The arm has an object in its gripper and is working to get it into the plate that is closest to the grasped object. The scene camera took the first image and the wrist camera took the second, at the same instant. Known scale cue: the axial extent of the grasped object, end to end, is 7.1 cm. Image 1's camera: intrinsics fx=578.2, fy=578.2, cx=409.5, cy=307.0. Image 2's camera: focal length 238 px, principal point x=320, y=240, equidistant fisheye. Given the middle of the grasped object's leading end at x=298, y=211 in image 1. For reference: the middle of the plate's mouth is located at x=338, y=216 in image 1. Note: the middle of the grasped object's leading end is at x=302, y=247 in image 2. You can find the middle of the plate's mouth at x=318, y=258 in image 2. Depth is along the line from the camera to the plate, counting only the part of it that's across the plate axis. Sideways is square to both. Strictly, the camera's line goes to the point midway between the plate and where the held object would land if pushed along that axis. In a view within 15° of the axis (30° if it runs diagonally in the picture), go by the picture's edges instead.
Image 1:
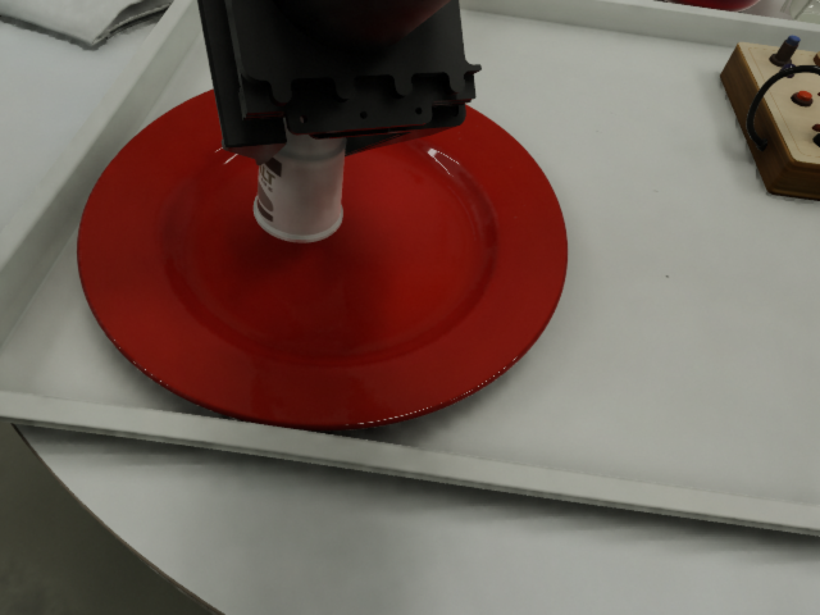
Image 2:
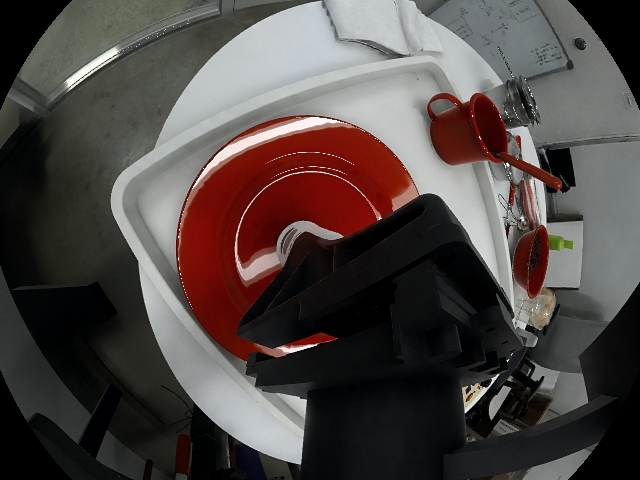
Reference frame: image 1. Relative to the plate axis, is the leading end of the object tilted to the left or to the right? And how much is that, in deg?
7° left

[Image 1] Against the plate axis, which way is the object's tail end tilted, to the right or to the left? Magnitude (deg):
7° right

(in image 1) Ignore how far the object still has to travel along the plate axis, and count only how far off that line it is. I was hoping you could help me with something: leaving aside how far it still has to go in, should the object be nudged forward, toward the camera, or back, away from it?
back
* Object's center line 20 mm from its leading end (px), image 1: x=300, y=181
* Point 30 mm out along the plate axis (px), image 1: x=338, y=173
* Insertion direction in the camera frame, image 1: [-0.09, 0.60, 0.80]
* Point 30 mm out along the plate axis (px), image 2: x=330, y=264
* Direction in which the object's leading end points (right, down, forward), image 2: [-0.42, -0.15, 0.89]
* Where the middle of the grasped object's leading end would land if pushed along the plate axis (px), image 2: x=299, y=246
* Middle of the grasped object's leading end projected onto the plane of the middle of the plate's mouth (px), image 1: x=299, y=223

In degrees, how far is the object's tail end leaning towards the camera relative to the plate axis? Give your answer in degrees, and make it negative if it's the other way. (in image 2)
-7

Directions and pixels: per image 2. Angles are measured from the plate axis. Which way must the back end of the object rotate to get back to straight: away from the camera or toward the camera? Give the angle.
Toward the camera, 7°
